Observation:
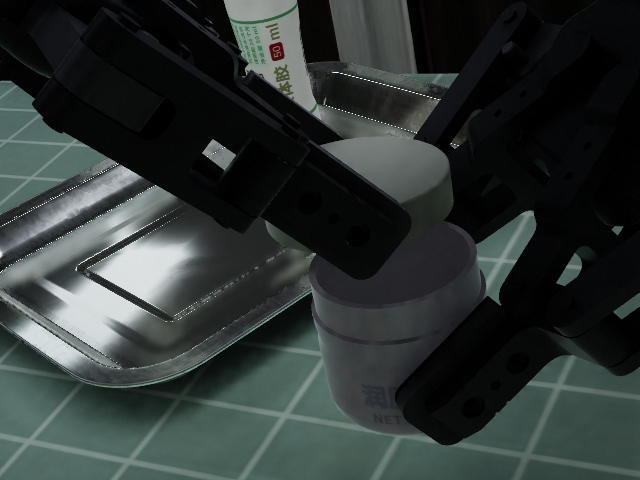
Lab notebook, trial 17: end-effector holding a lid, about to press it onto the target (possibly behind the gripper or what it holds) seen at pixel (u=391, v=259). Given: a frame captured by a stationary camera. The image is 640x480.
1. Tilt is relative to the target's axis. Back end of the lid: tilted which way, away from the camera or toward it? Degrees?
Away from the camera, 4°

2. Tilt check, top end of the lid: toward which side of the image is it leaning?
Right

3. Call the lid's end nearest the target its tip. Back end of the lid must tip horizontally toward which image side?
Left

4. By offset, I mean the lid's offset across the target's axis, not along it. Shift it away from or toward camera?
Toward

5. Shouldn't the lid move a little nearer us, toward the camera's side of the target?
Yes

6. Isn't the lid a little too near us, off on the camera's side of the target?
No

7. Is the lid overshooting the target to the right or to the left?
left
